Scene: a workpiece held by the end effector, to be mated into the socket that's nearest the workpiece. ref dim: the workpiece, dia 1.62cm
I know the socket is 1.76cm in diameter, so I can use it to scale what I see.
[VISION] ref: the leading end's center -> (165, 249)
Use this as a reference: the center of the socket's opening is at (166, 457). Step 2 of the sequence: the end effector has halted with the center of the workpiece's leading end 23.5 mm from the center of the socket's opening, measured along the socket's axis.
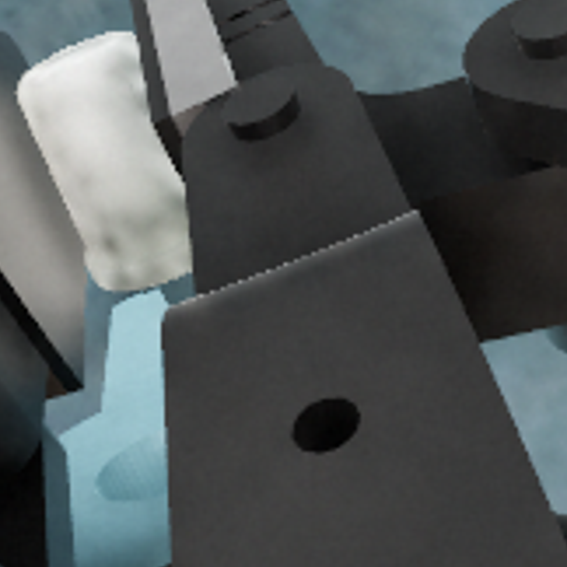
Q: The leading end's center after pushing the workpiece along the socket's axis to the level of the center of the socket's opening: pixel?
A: (250, 431)
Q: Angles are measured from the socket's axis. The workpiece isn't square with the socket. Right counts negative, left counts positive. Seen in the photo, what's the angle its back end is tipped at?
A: 2°
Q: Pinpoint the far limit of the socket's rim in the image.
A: (157, 430)
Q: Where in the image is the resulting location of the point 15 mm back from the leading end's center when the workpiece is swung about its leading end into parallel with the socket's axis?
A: (108, 121)
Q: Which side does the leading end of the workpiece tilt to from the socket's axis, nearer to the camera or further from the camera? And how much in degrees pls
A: 10 degrees further
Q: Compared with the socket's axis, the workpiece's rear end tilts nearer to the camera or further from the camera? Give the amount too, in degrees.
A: 10 degrees nearer
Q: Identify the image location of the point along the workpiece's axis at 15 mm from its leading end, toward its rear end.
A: (106, 126)
